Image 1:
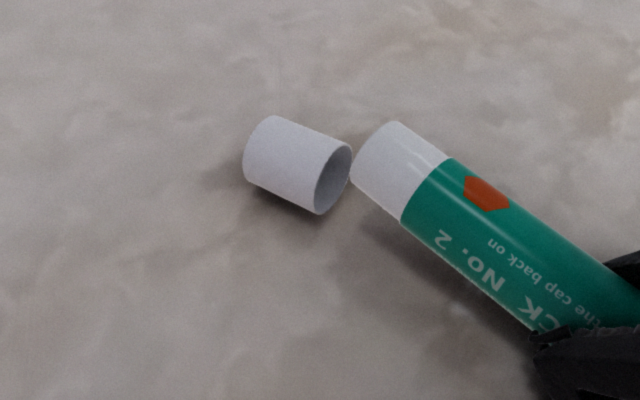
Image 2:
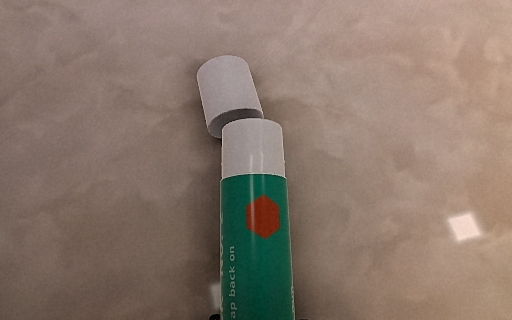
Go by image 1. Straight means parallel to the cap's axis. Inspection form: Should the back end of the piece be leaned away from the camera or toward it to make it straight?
The back end should be leaned 2.3° away from the camera.
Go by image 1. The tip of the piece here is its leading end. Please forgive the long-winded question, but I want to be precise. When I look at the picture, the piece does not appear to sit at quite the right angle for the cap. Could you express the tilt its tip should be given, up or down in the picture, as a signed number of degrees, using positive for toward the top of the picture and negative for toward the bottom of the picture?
-14.0°
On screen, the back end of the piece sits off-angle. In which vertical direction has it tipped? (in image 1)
Down
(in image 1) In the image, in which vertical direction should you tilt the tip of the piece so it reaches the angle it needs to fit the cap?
Down
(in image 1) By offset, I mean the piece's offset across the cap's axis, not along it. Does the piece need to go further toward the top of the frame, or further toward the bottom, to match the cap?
Further toward the bottom
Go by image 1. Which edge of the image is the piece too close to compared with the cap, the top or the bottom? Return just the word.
top
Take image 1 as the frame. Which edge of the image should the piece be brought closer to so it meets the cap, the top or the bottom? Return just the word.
bottom
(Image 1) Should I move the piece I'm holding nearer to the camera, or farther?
I should move it farther.
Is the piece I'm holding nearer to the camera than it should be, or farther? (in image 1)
It's nearer than it should be.
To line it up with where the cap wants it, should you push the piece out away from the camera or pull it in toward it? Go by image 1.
Push out
